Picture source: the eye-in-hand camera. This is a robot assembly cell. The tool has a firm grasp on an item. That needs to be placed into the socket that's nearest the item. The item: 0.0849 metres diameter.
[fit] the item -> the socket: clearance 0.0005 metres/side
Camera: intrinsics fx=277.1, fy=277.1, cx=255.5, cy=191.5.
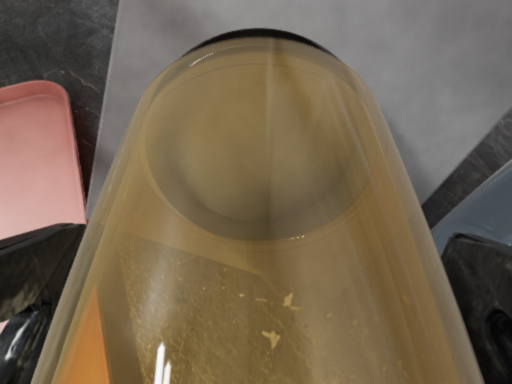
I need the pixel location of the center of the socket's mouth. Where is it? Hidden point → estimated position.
(258, 157)
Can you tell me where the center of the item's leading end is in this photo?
(257, 170)
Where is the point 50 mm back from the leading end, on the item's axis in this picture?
(257, 315)
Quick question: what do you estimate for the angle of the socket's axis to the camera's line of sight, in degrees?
24°
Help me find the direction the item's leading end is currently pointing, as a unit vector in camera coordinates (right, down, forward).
[0.00, -0.70, 0.72]
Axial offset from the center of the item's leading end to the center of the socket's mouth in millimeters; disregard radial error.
11 mm
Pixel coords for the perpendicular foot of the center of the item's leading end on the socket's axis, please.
(258, 171)
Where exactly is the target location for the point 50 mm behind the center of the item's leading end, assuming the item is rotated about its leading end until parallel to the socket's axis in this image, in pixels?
(256, 286)
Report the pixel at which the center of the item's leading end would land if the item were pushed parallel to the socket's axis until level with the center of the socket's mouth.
(257, 156)
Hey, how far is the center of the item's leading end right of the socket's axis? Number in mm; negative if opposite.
0
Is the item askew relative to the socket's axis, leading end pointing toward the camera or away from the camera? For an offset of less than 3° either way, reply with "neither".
Toward
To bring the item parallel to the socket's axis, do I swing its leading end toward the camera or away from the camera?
Away
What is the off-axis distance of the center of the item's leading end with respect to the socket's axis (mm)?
0 mm
